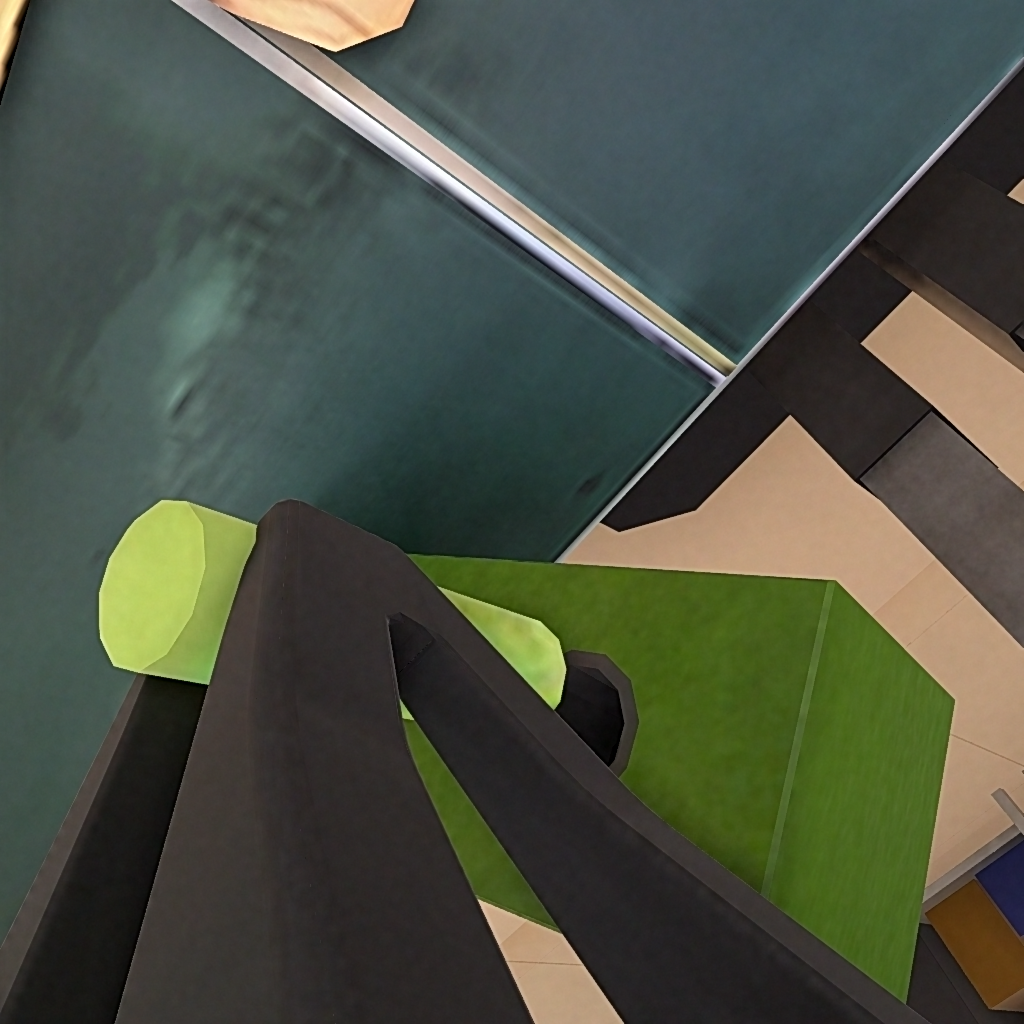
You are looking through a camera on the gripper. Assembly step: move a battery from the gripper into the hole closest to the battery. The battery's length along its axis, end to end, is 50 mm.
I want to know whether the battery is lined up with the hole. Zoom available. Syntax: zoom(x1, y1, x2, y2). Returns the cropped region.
zoom(420, 560, 740, 880)
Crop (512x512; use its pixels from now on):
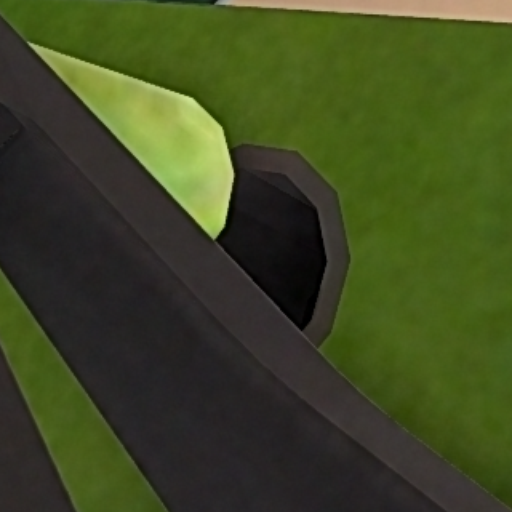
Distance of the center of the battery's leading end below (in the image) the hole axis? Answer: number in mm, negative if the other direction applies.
-3.2
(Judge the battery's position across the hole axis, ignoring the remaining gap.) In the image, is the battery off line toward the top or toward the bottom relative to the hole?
Toward the top
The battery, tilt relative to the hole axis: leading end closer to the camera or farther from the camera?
farther
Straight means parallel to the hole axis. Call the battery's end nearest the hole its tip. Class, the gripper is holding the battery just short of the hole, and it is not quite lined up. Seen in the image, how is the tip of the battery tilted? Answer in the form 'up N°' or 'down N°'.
up 8°
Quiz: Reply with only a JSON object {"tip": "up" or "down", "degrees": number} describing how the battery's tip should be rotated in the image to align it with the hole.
{"tip": "down", "degrees": 8}
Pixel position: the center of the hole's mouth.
(233, 271)
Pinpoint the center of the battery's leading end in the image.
(162, 188)
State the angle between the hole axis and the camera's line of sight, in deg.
39°
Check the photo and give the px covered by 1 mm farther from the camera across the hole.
10.1
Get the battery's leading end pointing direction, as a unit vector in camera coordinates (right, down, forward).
[0.60, 0.28, 0.75]
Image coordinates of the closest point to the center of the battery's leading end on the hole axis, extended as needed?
(145, 229)
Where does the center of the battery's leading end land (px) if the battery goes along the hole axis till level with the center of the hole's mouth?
(248, 233)
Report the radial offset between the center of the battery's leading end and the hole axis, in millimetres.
3.2 mm
